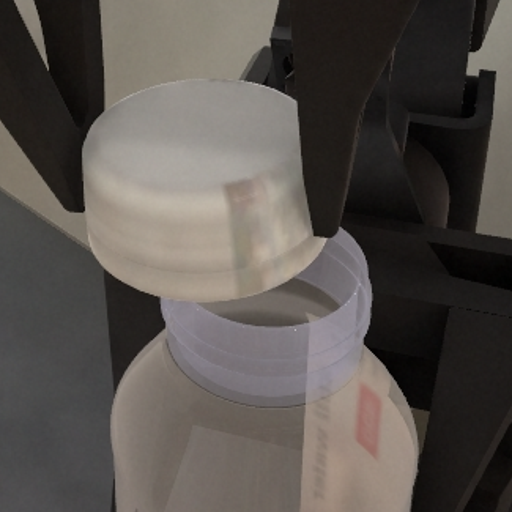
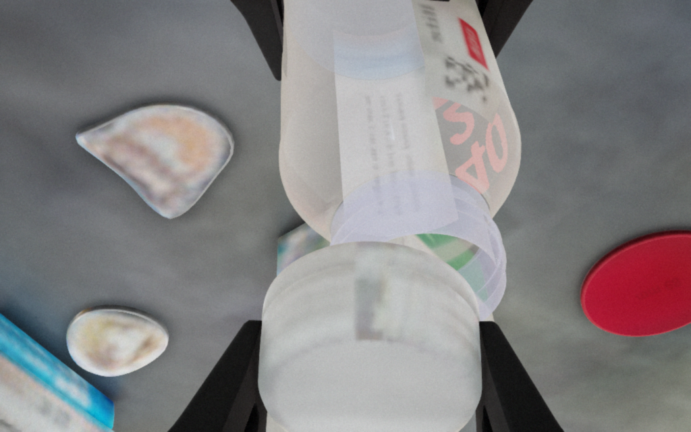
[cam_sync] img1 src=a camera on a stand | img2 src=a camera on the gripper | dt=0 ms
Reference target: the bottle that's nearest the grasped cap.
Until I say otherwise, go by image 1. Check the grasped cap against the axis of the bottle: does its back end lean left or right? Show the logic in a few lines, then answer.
Leading end at x=206, y=228
20 mm back along its center line: x=196, y=132
If it were straight, that would be at x=205, y=135
The difference has a component of 9.0 px left
At about 6.02 px/mm, that's 9.0 / 6.02 = 1.5 mm
Its back end leans asin(1.5 / 20) = 4° that way, so its leading end points right
Answer: left
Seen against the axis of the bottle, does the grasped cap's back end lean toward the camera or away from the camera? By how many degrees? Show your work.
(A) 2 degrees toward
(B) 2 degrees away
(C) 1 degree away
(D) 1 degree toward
If it were straight, the grasped cap would be seen about 51° from end-on
It's seen about 53° from end-on
Its back end leans 53 - 51 = 2° away from the camera, so its leading end points toward the camera
Answer: B
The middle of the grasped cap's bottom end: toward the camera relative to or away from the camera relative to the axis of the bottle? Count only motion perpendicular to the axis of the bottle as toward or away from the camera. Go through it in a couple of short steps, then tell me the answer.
Image 1: leading end at x=206, y=228, bottle at x=264, y=260
Image 2: leading end at x=370, y=314, bottle at x=420, y=292
Let g be the gap along the axis, d the offset away from image 1's camera, and s the offset to the right in image 1
s ≈ -10.0 mm
In image 1 it looks 5.0 mm out along the axis: 0.76 g + 0.65 d + 0.02 s = 5.0
In image 2 it looks 2.8 mm out along the axis: 0.75 g - 0.65 d - 0.05 s = 2.8
Solving: g = 5.0 mm, d = 2.2 mm
Answer: away
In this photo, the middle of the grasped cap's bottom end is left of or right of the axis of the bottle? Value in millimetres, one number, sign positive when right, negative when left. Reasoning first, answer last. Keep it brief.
Leading end at x=206, y=228, bottle at x=264, y=260
Gap along the axis ≈ 5.0 mm
Pushed straight on, it lands at x=206, y=250
Its miss has a component of 57.7 px left
Scale that way ≈ 5.76 px/mm
Offset = 57.7 / 5.76 = 10.0 mm
Answer: -10.0
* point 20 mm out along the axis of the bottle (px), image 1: x=266, y=168
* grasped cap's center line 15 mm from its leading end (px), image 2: x=369, y=377
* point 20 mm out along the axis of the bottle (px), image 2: x=432, y=375
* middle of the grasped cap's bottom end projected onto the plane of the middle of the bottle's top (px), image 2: x=369, y=295
